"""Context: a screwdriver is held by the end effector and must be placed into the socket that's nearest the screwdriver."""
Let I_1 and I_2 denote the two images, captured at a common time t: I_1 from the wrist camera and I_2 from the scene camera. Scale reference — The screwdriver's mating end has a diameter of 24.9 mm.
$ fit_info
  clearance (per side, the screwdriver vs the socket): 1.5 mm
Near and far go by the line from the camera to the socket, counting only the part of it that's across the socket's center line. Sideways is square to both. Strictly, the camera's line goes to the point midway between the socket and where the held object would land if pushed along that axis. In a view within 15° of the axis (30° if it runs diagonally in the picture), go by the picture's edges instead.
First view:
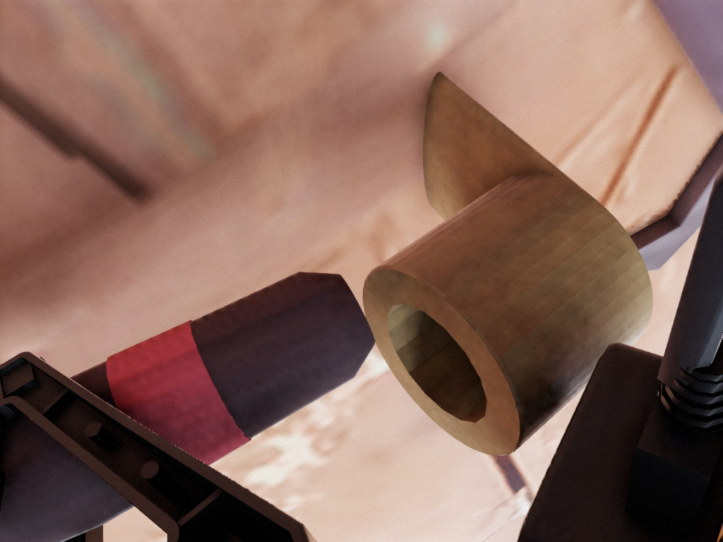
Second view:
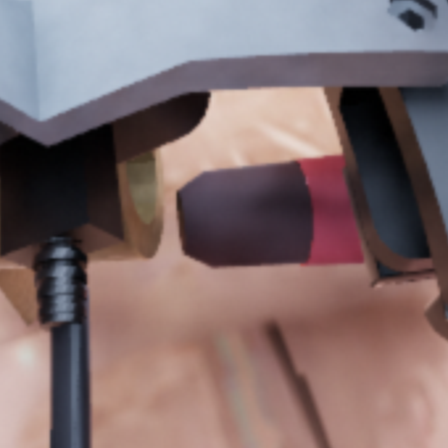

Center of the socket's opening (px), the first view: (434, 363)
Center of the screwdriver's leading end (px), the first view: (356, 308)
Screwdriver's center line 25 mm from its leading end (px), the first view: (244, 367)
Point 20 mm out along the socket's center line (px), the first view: (357, 423)
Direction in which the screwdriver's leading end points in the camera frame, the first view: [0.88, -0.45, 0.13]
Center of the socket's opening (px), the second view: (141, 163)
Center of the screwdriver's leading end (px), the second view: (181, 222)
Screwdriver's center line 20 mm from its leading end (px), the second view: (259, 215)
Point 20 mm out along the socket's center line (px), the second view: (226, 154)
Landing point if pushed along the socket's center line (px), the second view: (158, 223)
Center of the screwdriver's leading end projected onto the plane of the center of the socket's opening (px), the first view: (378, 293)
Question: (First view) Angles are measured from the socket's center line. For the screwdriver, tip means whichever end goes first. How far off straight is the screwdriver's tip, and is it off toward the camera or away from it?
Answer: 15°, toward the camera
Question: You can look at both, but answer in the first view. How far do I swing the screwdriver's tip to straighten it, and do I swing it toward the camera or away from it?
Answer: 15°, away from the camera
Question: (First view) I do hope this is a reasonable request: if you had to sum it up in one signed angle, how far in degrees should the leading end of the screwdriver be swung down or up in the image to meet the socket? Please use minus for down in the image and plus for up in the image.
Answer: +8°
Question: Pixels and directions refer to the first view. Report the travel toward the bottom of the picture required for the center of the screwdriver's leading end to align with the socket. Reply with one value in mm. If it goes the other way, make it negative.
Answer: 18
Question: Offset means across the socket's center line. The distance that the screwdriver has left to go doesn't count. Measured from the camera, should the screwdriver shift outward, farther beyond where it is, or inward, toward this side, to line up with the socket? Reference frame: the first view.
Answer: Inward
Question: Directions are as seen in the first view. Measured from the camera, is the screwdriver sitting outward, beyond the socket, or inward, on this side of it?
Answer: Outward
